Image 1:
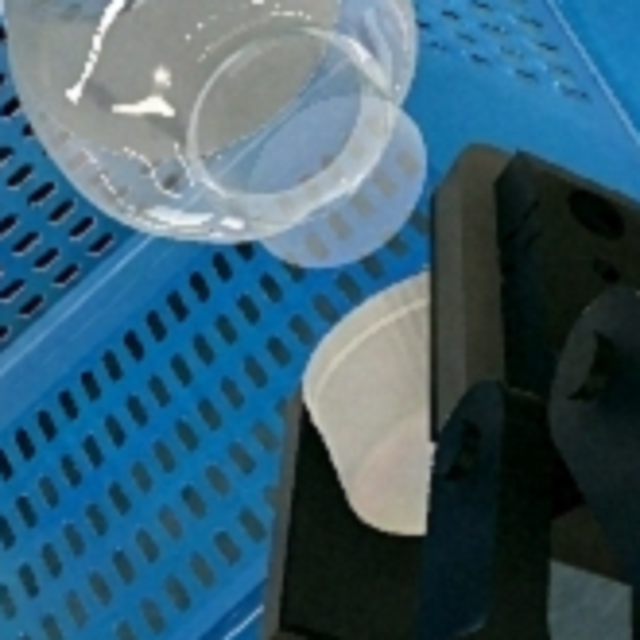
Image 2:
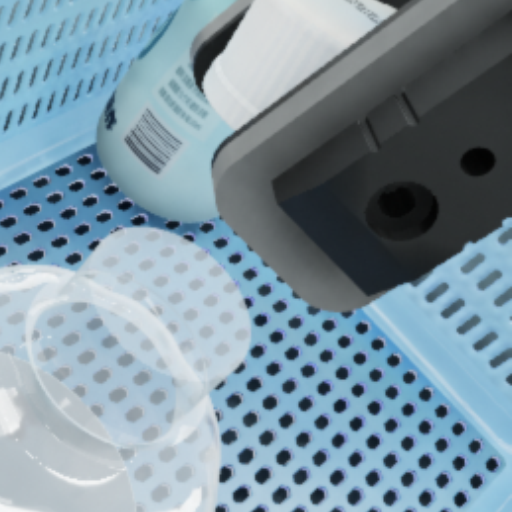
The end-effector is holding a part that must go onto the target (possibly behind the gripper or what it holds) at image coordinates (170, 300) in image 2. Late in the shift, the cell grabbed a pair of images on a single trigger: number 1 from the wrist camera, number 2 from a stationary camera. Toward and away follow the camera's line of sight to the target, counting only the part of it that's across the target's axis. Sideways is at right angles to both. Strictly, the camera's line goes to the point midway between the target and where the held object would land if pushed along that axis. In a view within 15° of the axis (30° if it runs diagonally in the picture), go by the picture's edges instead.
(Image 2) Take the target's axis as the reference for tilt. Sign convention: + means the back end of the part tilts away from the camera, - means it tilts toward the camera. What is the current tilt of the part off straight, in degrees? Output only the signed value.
+16
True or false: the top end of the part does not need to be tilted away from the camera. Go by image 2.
True
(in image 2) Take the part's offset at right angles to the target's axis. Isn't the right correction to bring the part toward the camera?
Yes
